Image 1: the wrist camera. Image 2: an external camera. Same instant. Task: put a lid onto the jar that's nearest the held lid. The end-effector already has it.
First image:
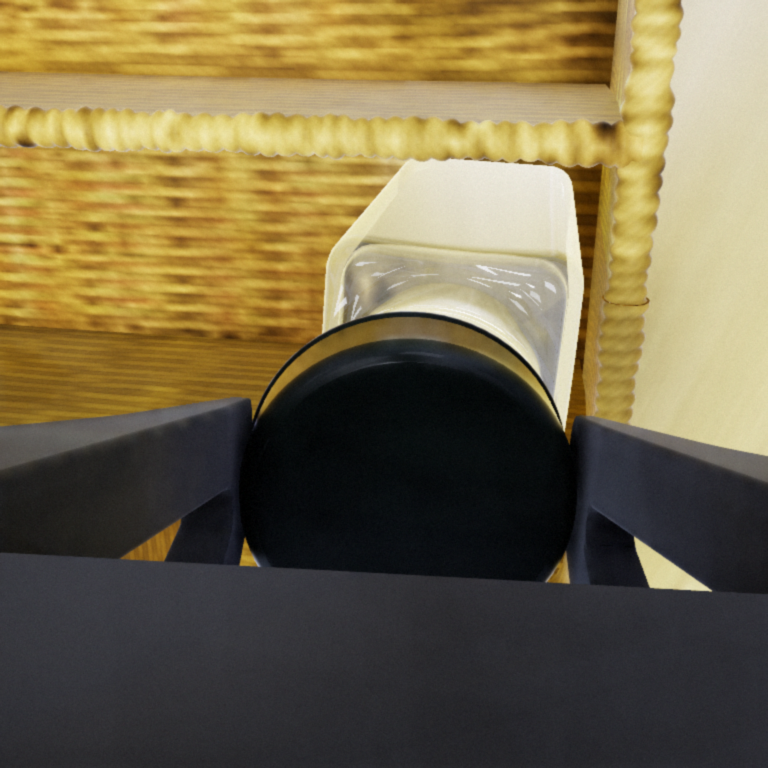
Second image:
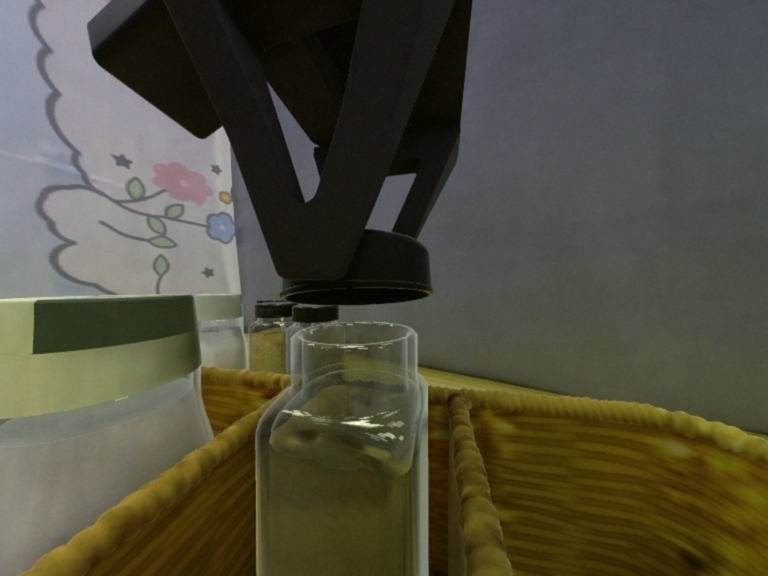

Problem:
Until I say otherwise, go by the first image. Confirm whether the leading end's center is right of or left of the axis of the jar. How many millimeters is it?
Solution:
Left, 1.6 mm
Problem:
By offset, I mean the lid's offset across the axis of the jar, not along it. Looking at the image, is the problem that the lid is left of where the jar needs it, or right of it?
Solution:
It's left of it.
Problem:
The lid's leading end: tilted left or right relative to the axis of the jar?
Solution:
Left
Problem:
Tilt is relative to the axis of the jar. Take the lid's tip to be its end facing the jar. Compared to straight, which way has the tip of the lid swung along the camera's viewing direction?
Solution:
Away from the camera
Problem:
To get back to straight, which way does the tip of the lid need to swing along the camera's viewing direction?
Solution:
Toward the camera
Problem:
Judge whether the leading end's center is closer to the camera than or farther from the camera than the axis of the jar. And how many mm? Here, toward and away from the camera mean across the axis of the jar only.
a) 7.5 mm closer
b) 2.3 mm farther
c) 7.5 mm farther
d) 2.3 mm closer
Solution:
b
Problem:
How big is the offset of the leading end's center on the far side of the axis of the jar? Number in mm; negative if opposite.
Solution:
2.3
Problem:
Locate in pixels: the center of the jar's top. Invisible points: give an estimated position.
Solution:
[430, 421]
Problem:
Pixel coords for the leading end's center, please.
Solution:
[406, 463]
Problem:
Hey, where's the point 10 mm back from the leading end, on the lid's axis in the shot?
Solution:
[407, 496]
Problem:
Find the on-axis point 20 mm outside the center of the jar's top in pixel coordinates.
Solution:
[411, 489]
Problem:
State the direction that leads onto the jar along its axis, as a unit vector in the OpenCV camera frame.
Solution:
[0.17, -0.39, 0.91]
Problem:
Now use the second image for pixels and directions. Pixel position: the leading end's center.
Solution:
[359, 299]
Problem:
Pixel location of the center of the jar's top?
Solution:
[356, 330]
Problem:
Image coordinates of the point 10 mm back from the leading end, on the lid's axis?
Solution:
[358, 266]
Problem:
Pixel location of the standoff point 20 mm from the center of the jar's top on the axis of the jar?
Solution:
[355, 266]
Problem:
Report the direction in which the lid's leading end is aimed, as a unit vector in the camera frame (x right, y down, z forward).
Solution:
[0.04, 0.99, -0.16]
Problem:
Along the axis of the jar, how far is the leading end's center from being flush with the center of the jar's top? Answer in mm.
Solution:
9.9 mm
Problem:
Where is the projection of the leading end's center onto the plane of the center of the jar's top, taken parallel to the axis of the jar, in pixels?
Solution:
[359, 332]
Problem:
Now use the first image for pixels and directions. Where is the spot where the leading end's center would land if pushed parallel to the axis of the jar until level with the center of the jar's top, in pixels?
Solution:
[416, 432]
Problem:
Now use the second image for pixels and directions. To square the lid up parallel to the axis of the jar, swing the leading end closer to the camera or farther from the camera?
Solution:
Farther
